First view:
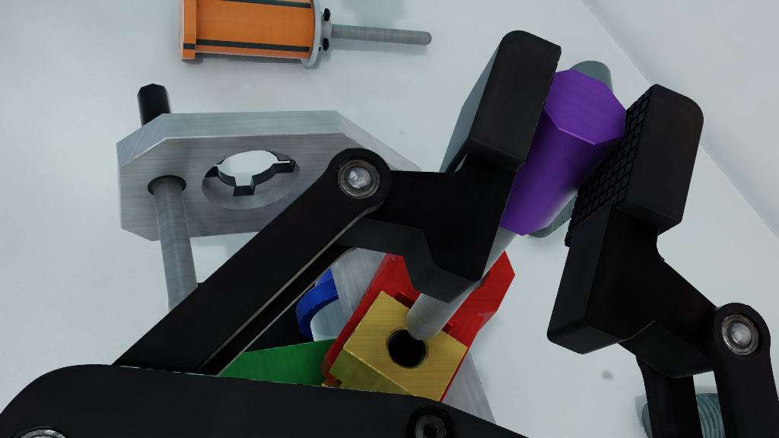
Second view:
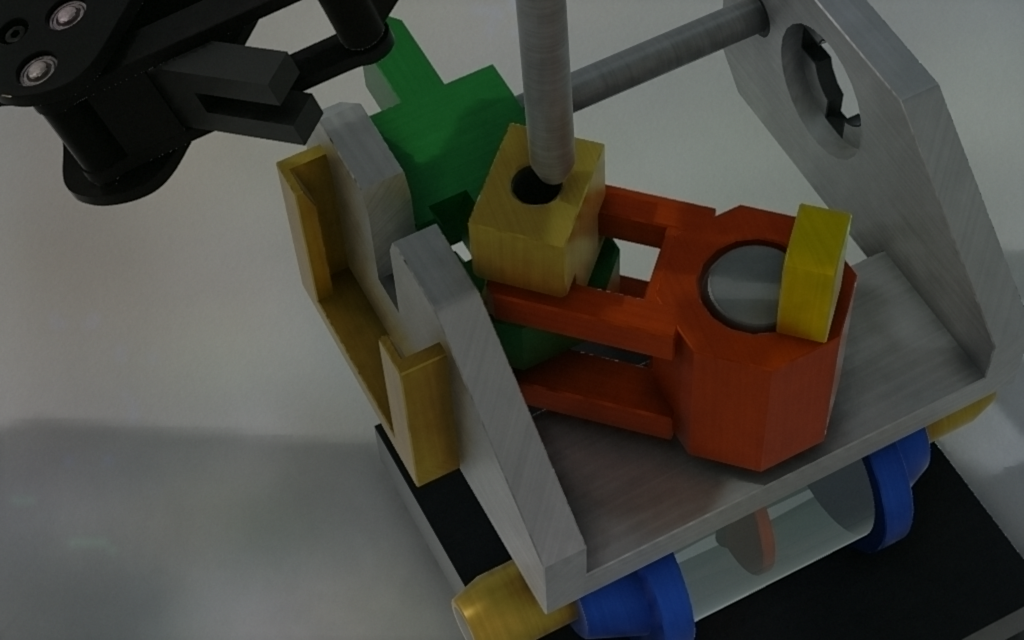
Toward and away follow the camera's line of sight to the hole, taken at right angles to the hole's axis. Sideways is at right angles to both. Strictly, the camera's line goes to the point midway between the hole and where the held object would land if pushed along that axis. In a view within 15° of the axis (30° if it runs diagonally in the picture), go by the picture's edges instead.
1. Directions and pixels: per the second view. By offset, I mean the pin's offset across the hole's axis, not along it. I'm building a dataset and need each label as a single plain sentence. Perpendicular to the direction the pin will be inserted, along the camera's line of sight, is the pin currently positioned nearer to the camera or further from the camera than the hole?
It is positioned nearer to the camera.

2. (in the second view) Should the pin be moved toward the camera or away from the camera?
away from the camera

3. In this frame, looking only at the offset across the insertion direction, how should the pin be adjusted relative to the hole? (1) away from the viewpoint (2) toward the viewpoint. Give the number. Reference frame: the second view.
1

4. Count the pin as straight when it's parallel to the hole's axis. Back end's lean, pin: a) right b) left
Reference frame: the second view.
b

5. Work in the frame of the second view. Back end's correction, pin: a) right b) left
a

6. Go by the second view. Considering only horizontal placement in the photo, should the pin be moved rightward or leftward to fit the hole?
It should be moved leftward.

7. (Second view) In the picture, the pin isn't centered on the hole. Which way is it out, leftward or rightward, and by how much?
Rightward, 3.1 mm

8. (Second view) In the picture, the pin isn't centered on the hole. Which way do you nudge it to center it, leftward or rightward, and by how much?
Leftward, 3.1 mm
